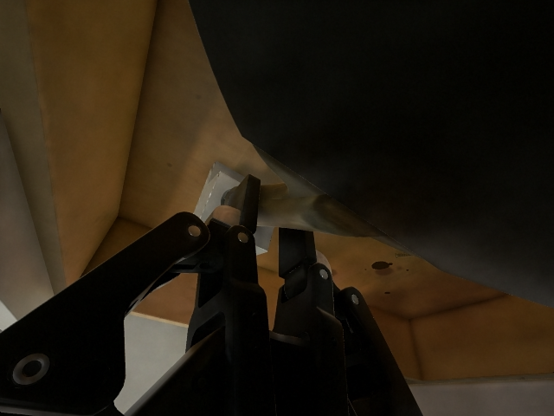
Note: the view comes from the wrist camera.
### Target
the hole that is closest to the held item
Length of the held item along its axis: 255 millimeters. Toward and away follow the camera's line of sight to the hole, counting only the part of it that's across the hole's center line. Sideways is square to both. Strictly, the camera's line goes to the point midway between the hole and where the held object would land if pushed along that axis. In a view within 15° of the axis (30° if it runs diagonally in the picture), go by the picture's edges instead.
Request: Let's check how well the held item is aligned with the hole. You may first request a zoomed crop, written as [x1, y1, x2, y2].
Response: [210, 30, 410, 230]
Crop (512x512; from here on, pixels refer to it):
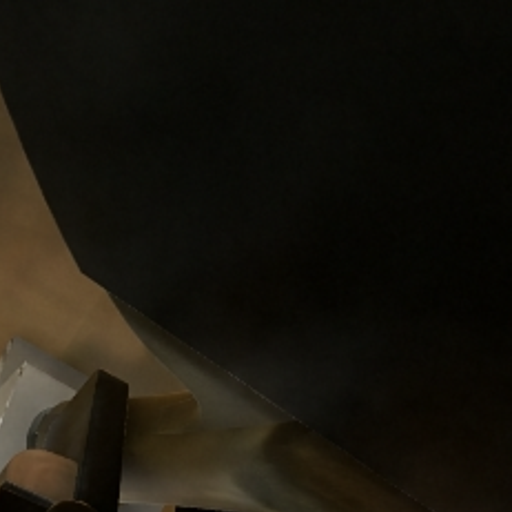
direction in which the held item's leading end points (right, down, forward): [-0.49, -0.01, 0.87]
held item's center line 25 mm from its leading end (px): (136,452)
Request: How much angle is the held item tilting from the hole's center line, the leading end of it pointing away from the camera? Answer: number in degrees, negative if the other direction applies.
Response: 14.0
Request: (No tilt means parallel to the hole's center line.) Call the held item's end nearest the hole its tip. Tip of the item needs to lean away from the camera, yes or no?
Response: No
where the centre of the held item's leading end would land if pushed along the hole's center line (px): (85,457)
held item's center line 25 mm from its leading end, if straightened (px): (143,419)
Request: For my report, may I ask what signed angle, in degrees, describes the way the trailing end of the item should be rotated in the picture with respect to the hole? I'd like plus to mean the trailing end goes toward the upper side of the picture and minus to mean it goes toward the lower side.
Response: +12.1°
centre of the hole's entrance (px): (85,456)
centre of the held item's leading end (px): (93,451)
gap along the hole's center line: 5 mm
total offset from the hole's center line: 0 mm
